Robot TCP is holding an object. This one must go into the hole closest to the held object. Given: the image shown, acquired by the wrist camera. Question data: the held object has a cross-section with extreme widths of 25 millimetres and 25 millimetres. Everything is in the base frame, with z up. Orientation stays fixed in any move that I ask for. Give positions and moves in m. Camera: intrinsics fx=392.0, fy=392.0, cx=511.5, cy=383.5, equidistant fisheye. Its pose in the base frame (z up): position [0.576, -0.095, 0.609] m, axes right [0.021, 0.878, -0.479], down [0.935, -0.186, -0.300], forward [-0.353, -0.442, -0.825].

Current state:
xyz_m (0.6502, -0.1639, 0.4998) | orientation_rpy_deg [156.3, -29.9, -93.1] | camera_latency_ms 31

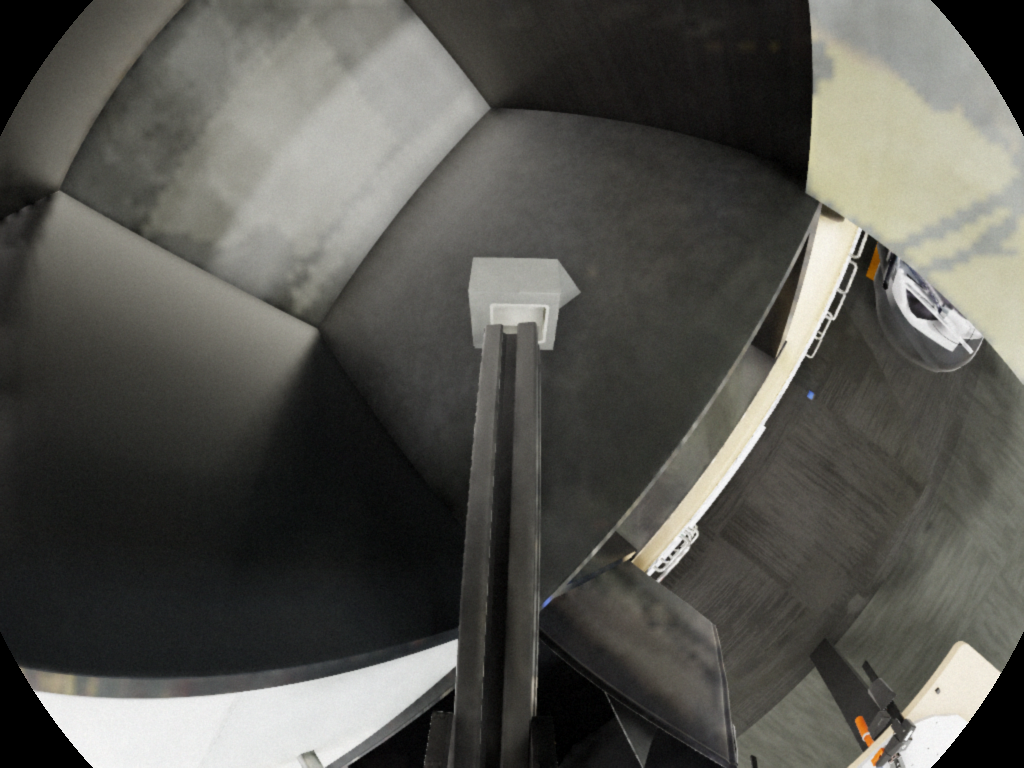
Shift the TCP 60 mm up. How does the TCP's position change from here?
(0.0000, 0.0000, 0.0600)
